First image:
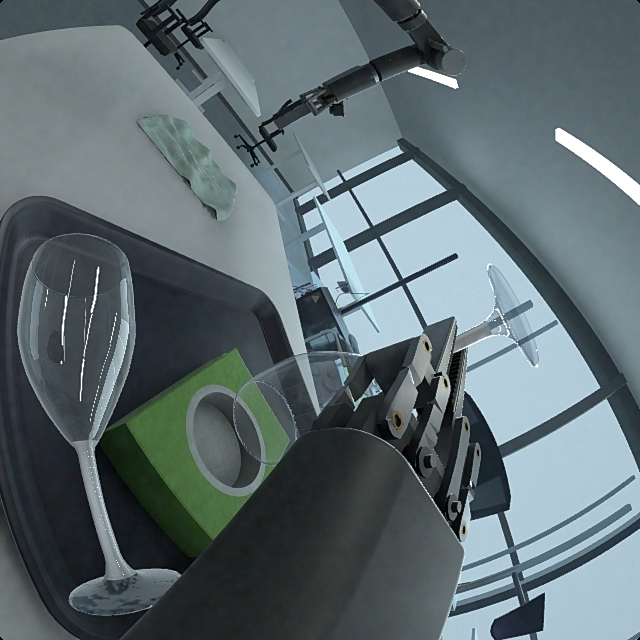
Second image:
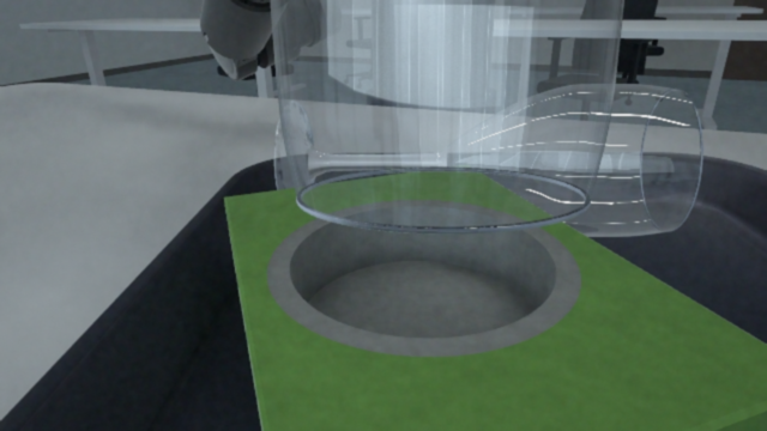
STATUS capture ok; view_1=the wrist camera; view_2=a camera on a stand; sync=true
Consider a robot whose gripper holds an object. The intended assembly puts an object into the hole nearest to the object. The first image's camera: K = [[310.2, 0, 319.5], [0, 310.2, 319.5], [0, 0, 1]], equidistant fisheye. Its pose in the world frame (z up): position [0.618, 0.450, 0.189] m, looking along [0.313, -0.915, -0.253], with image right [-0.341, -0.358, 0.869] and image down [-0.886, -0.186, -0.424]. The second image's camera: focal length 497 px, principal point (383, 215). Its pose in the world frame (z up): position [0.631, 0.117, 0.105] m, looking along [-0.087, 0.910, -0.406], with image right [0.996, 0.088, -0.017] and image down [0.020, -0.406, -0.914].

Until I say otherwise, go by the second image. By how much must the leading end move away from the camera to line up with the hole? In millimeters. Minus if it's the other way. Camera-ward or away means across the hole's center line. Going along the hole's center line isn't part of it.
17
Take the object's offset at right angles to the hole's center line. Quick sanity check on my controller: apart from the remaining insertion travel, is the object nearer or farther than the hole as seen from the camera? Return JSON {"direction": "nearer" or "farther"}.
{"direction": "nearer"}
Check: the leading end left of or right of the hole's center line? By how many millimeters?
right, 5 mm
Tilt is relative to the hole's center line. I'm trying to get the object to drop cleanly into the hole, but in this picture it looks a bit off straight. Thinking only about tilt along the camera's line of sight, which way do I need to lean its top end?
Toward the camera
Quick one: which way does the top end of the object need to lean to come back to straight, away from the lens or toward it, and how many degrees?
Toward the lens, 9°
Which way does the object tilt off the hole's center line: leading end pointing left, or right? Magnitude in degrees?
right, 1°
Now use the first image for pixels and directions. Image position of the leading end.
(266, 422)
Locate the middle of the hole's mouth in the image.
(230, 439)
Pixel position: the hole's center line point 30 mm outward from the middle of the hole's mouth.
(260, 429)
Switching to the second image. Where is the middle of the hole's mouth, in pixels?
(420, 256)
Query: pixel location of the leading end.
(438, 195)
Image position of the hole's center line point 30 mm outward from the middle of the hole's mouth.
(422, 163)
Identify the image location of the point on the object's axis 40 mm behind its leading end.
(441, 27)
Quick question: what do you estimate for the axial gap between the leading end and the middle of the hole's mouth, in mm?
27 mm
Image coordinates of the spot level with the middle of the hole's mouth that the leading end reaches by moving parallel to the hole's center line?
(436, 286)
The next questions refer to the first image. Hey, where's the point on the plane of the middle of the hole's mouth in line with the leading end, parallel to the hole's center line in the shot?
(241, 431)
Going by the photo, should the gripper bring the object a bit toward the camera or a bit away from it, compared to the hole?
A bit toward the camera, 17 mm.
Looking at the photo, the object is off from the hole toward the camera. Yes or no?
No
